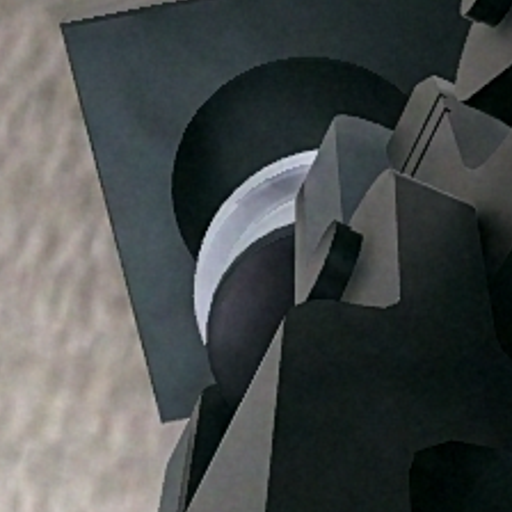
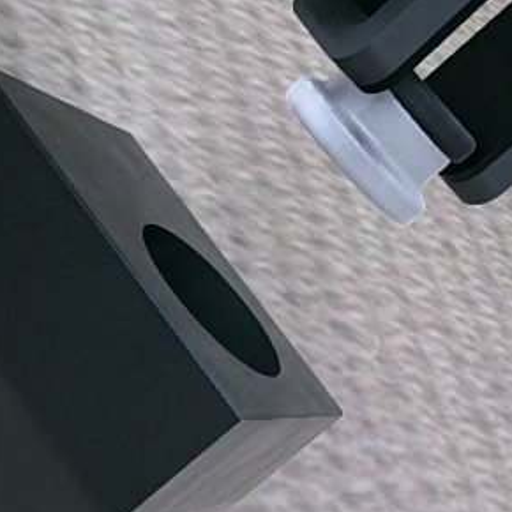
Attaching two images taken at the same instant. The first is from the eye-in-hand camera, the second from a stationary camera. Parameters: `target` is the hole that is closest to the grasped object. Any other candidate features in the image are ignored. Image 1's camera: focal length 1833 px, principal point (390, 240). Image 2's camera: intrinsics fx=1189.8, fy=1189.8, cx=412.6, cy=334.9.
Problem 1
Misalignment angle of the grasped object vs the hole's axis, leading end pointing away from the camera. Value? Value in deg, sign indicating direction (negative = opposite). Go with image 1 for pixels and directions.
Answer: 1
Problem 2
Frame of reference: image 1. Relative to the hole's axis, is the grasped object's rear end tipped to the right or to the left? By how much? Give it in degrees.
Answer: Right, 1°
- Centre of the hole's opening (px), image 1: (309, 191)
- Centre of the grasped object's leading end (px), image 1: (339, 281)
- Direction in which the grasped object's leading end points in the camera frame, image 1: [-0.04, -0.31, 0.95]
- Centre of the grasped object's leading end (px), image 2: (343, 162)
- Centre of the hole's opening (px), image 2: (213, 300)
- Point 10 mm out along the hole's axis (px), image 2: (271, 250)
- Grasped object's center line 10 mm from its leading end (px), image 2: (402, 109)
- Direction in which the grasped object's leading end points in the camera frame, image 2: [-0.75, 0.65, 0.14]
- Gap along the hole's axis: 24.4 mm
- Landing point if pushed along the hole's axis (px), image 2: (203, 284)
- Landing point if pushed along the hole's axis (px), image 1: (340, 192)
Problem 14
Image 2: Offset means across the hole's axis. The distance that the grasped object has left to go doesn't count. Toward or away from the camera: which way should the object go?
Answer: Toward the camera
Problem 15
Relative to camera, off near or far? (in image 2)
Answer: Far
